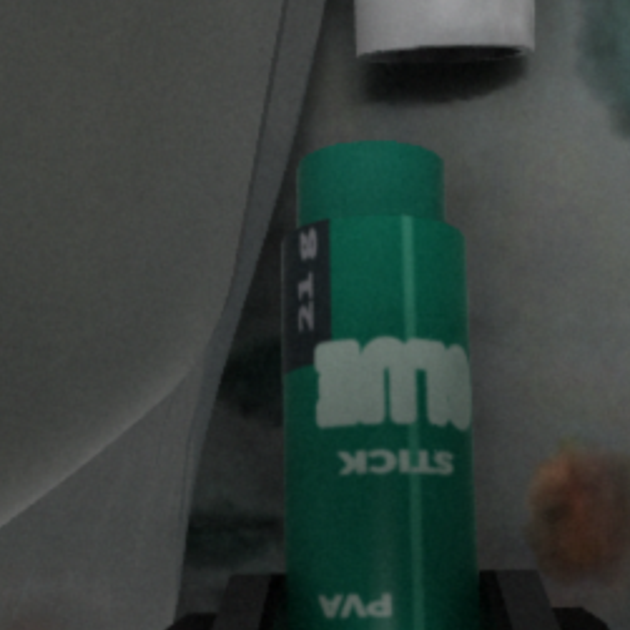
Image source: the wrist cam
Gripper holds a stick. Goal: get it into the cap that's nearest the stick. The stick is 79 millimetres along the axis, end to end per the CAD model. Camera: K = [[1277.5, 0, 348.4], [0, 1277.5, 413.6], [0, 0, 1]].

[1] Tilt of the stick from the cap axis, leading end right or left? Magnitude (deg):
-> 0 degrees

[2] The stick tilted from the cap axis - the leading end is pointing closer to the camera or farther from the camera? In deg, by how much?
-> Farther, 20 degrees

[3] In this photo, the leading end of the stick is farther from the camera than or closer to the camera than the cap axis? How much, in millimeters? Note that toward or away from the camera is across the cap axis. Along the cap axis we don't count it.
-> Unclear from this view: somewhere between 17 mm closer and 2 mm closer. A closer look or another angle would help.

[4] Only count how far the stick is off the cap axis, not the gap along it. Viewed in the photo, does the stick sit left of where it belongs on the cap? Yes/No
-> Yes

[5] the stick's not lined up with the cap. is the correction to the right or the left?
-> to the right

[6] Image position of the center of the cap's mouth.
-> [445, 54]

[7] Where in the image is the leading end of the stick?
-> [370, 167]

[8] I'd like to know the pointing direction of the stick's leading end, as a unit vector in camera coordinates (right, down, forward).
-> [-0.02, -0.99, 0.17]

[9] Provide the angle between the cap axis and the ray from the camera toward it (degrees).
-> 85 degrees

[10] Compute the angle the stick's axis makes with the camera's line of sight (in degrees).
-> 69 degrees

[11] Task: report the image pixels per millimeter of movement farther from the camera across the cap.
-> 0.8

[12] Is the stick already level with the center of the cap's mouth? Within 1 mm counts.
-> No

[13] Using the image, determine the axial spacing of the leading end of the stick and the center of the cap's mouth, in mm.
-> 15 mm

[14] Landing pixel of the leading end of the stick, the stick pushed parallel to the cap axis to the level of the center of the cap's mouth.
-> [367, 50]
